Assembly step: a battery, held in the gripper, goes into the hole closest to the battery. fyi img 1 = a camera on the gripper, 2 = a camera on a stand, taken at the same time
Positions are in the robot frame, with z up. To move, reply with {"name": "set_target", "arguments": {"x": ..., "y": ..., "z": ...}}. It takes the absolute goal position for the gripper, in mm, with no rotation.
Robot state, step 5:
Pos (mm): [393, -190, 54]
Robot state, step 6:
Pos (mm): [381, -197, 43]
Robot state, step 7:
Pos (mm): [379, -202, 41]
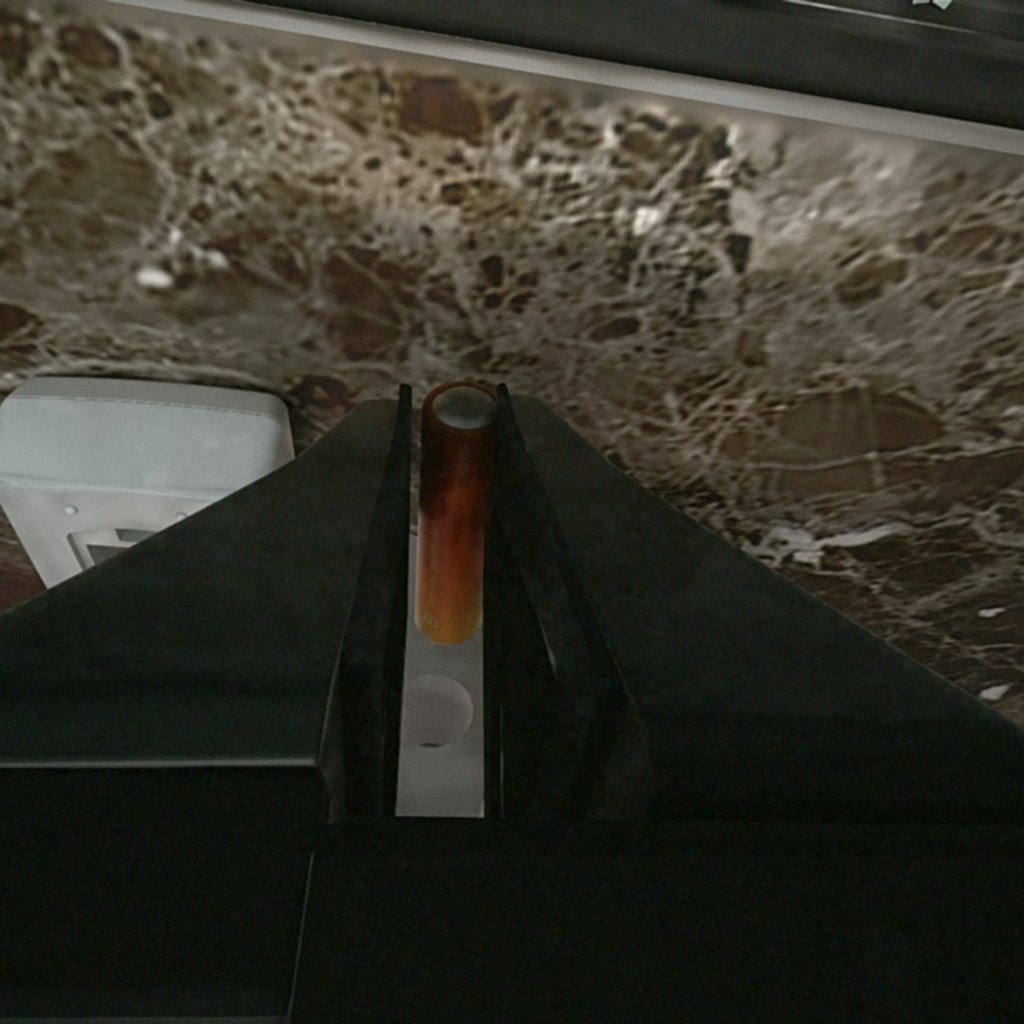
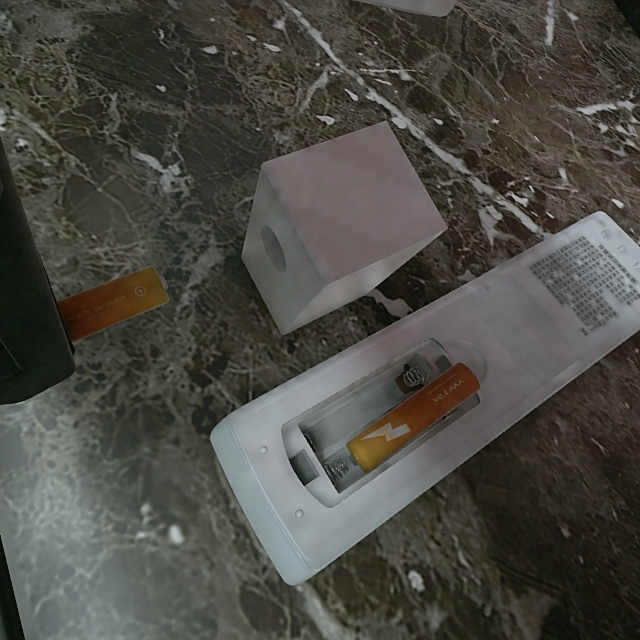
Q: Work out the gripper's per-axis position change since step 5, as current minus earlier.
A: [-14, -12, -13]
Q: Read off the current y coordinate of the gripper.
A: -202 mm
